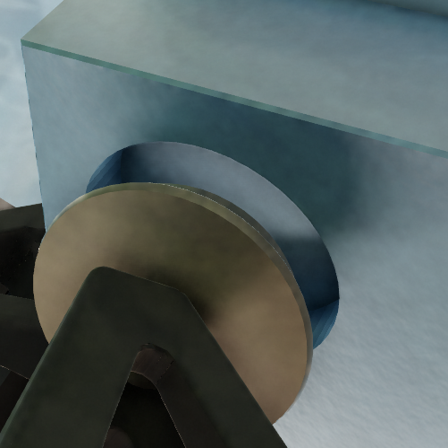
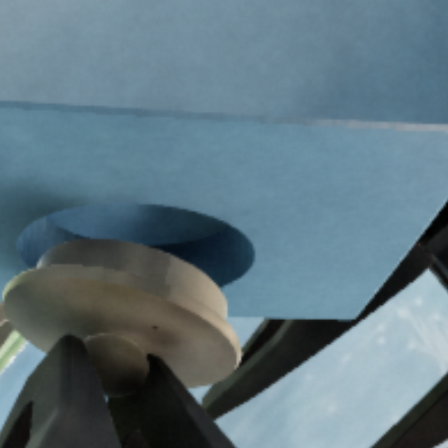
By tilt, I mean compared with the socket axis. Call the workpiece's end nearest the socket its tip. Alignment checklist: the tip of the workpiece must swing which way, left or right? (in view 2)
left
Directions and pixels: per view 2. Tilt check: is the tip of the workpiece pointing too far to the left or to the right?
right
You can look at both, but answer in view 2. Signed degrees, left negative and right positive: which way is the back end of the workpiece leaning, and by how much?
-11°
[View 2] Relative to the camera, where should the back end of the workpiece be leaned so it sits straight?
Away from the camera
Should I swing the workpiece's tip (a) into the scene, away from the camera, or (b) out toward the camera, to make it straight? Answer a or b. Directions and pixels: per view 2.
b
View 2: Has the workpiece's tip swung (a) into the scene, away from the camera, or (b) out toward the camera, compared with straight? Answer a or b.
a
